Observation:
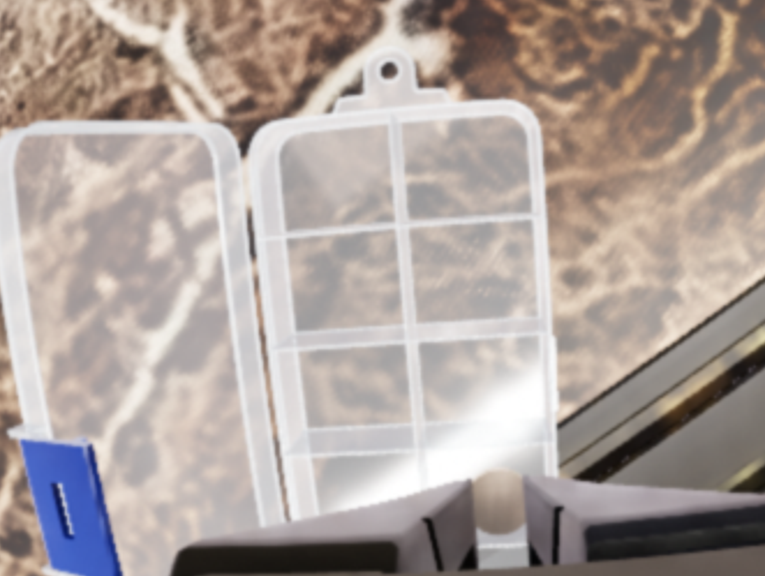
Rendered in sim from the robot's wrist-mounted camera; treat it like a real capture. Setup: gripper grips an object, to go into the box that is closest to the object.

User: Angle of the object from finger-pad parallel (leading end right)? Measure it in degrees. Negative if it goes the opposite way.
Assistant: -2
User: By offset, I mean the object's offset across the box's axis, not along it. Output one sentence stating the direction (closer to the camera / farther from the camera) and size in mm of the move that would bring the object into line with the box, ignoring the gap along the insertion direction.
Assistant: Move it 10.2 mm closer to the camera.
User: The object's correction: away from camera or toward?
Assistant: Toward the camera.
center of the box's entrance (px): (481, 392)
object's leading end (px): (498, 497)
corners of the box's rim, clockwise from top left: (408, 343), (547, 334), (552, 440), (418, 448)
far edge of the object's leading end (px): (498, 528)
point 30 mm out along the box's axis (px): (481, 437)
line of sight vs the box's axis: 16°
